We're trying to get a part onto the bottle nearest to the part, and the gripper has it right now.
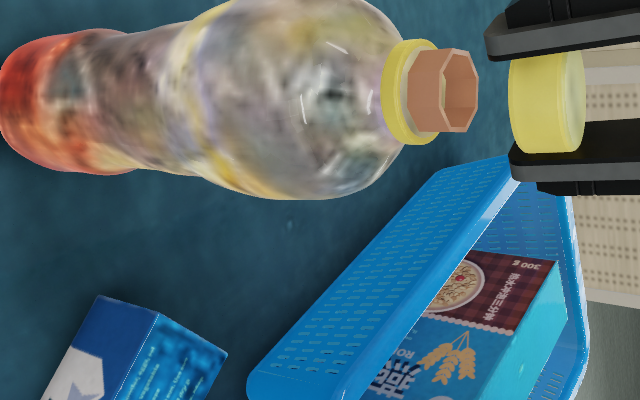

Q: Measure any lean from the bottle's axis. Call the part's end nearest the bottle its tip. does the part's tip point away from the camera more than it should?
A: no

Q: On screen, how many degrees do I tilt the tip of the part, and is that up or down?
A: 3°, up

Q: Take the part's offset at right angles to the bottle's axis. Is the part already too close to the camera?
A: No

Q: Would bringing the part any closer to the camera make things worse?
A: No

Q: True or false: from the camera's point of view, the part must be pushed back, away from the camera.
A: False

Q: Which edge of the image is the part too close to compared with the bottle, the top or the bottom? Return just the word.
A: bottom

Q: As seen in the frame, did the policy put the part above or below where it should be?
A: Below

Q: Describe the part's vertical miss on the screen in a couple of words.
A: Too far down
